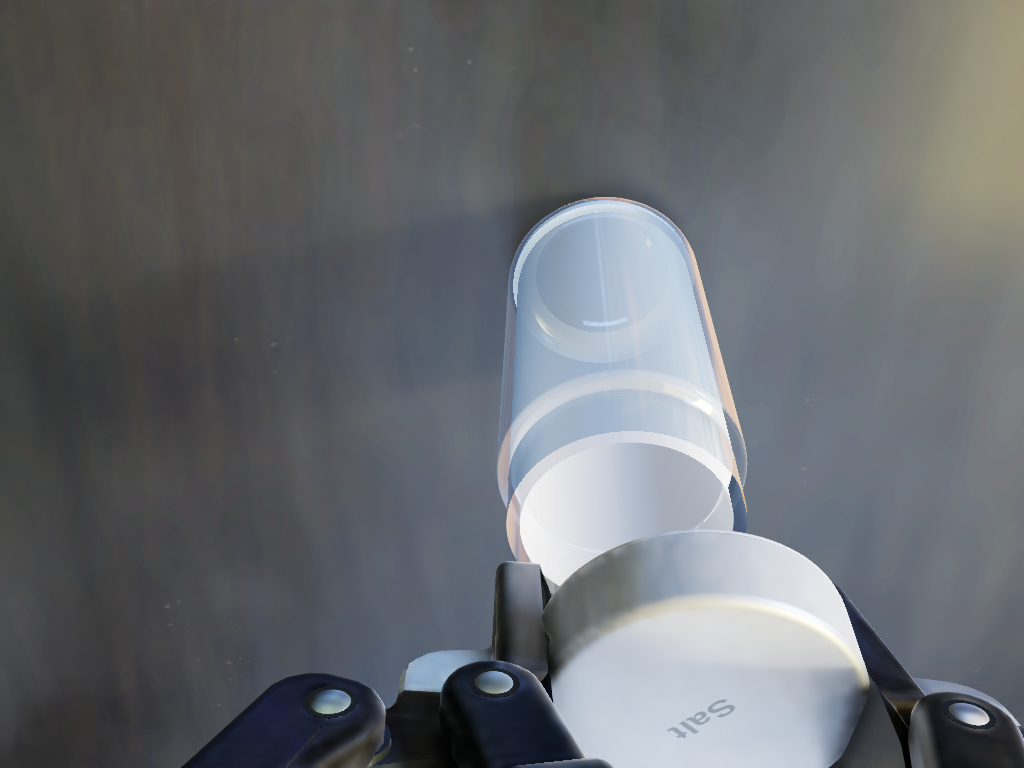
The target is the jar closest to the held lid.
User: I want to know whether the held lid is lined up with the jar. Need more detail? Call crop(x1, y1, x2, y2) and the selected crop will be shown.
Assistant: crop(280, 138, 910, 768)
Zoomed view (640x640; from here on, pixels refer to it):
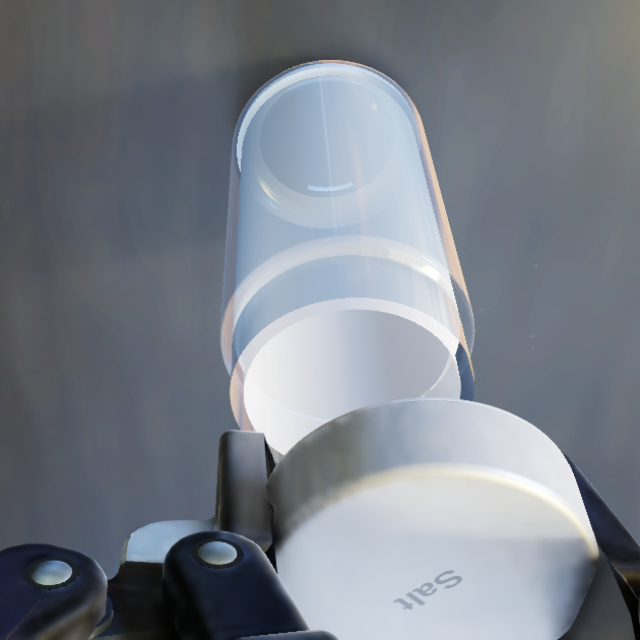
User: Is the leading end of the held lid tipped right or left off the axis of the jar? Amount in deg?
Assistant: 0°
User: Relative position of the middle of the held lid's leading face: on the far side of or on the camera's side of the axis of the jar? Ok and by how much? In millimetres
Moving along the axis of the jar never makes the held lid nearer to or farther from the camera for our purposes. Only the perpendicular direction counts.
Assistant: far side, 1.8 mm
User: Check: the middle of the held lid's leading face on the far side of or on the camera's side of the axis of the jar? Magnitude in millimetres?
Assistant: far side, 1.8 mm
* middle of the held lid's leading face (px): (416, 511)
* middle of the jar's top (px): (347, 349)
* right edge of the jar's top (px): (472, 335)
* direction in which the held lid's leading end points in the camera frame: [0.02, -0.57, 0.82]
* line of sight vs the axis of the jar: 40°
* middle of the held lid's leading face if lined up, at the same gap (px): (362, 507)
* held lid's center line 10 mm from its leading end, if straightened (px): (425, 569)
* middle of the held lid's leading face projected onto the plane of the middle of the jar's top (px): (392, 353)
